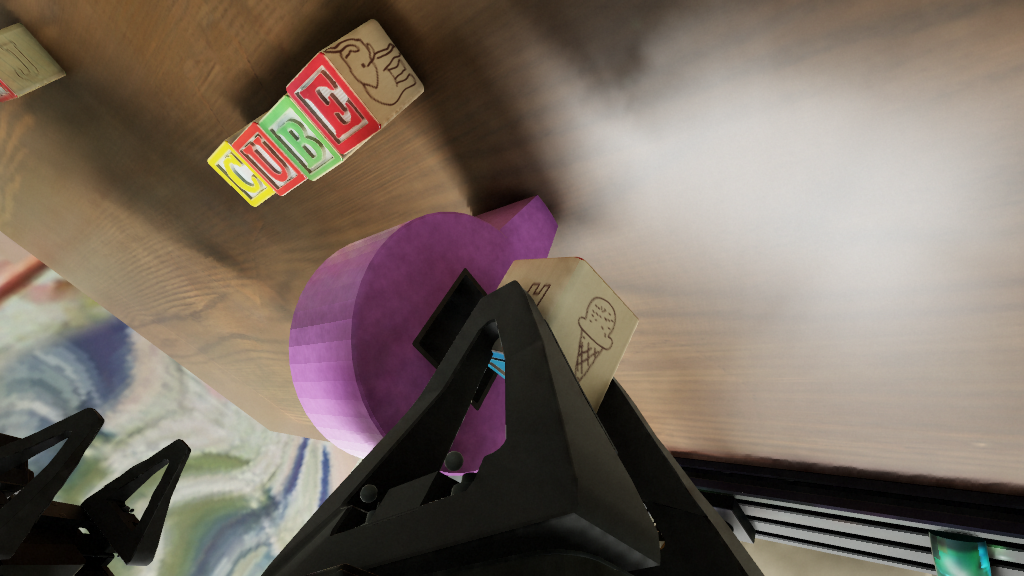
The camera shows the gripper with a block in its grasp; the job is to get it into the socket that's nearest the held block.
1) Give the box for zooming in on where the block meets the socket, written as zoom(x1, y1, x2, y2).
zoom(370, 180, 660, 470)
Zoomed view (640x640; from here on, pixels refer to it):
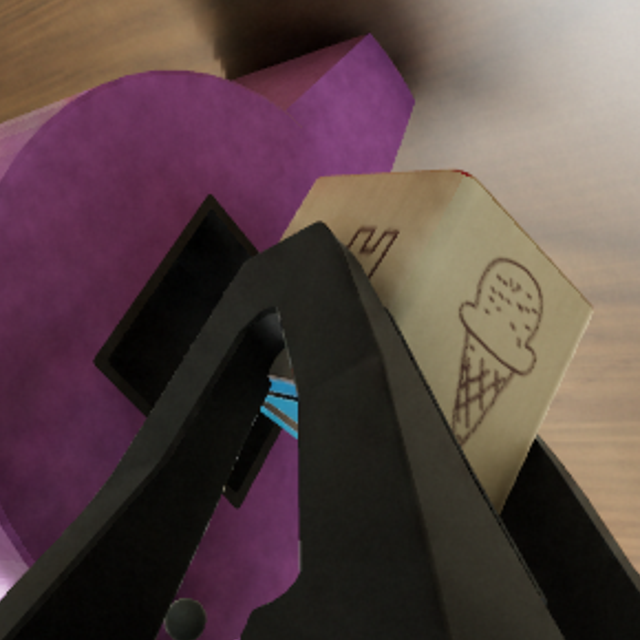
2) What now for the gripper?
Swing the block's back end 8° up in the image and 10° away from the camera, pivoting on its leading end. Roll it 8° clockwise, as seen from its back end. Move the block 1.4 mm down in the image and 1.4 mm away from the camera. Then slide it straight in.
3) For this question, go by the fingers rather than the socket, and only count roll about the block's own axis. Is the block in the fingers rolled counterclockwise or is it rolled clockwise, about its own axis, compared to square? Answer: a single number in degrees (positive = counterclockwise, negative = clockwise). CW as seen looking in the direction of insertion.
0
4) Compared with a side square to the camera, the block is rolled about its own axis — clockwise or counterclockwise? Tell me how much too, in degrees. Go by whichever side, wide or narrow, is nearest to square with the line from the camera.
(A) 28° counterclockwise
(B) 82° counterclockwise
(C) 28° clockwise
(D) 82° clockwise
C
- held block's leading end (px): (328, 328)
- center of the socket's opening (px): (223, 349)
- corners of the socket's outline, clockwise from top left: (211, 208), (320, 340), (236, 494), (106, 360)
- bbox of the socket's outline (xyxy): [106, 208, 320, 494]
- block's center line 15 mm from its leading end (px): (401, 338)
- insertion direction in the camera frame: [-0.73, 0.13, 0.67]
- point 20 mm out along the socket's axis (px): (319, 340)
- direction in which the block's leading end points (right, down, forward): [-0.60, -0.01, 0.80]
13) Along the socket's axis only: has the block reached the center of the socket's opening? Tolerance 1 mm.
no
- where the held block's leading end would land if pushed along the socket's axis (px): (216, 340)
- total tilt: 13°
